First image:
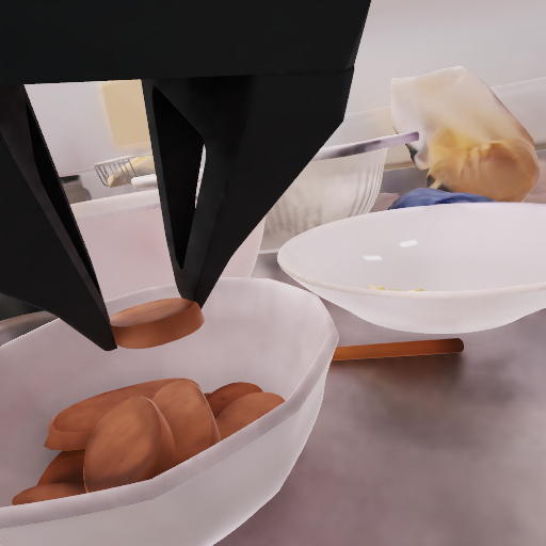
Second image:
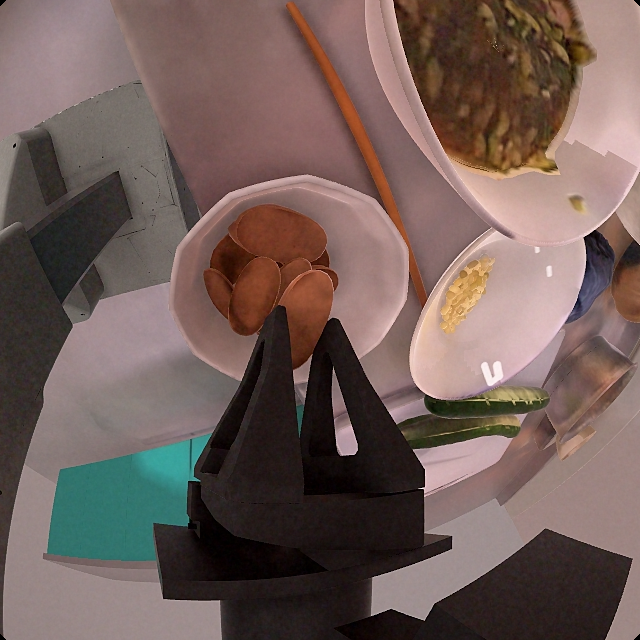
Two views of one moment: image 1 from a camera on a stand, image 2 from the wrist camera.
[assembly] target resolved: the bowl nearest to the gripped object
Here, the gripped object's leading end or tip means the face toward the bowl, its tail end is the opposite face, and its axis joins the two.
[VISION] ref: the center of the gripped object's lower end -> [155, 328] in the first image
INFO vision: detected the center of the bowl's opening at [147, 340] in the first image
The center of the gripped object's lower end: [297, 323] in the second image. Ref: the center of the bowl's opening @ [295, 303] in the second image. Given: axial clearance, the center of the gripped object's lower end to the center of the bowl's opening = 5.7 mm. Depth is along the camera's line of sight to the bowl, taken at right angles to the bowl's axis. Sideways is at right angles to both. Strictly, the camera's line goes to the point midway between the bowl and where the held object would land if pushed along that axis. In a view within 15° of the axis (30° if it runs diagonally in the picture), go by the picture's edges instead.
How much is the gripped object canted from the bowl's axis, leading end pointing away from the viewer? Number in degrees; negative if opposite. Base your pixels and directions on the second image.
+10
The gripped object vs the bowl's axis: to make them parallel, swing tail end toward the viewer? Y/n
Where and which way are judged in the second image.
No
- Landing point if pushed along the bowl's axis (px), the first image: [160, 345]
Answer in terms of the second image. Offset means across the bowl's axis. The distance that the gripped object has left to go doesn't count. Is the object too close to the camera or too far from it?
Too far
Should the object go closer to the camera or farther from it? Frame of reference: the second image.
Closer
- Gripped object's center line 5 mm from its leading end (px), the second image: [299, 328]
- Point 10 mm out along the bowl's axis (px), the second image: [299, 317]
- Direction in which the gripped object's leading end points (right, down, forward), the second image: [-0.31, -0.43, 0.85]
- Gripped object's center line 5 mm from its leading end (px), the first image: [150, 312]
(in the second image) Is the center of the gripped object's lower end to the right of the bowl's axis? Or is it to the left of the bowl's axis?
Left
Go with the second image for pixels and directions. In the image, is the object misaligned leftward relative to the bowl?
Yes
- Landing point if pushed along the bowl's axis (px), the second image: [295, 315]
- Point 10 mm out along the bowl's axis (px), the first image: [139, 311]
